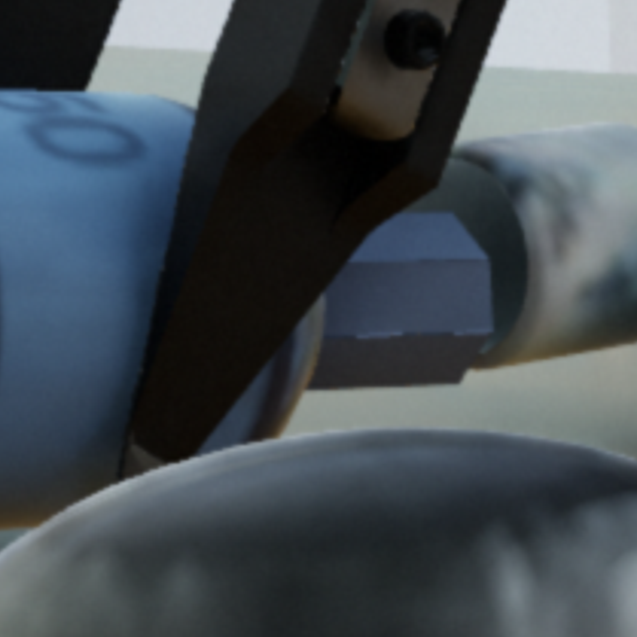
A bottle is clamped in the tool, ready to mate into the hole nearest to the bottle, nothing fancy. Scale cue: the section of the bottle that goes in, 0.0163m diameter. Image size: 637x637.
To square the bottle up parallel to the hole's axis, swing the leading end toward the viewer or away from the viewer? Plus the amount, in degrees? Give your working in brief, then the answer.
If it were straight, the bottle would be seen about 47° from end-on
It's seen about 45° from end-on
Its rear end leans 47 - 45 = 2° toward the viewer, so its leading end points away from the viewer
Answer: 2° toward
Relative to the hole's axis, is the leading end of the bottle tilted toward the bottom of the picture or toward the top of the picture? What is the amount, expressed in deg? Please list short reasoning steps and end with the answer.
Leading end at (430, 299)
50 mm back along its center line: (27, 309)
If it were straight, that would be at (24, 366)
The difference has a component of 56.1 px toward the top of the picture
At about 11.33 px/mm, that's 56.1 / 11.33 = 5.0 mm
Its rear end leans asin(5.0 / 50) = 6° that way, so its leading end points toward the bottom of the picture
Answer: 6° down
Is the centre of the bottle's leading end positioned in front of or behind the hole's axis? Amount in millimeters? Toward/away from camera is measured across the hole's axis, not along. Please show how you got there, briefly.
Leading end at (430, 299), hole at (458, 257)
Gap along the axis ≈ 7.6 mm
Pushed straight in, it lands at (487, 290)
Its miss has a component of 23.6 px toward the viewer
Scale that way ≈ 7.2 px/mm
Offset = 23.6 / 7.2 = 3.3 mm
Answer: 3.3 mm in front
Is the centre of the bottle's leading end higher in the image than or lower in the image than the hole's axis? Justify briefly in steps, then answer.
Leading end at (430, 299), hole at (458, 257)
Gap along the axis ≈ 7.6 mm
Pushed straight in, it lands at (487, 290)
Its miss has a component of 36.6 px toward the bottom of the picture
Scale that way ≈ 10.38 px/mm
Offset = 36.6 / 10.38 = 3.5 mm
Answer: lower
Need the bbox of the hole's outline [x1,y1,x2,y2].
[390, 160, 527, 355]
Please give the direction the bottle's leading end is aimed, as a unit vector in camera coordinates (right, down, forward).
[0.67, 0.01, 0.74]
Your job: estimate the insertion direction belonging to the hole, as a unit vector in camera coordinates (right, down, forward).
[0.68, -0.09, 0.73]
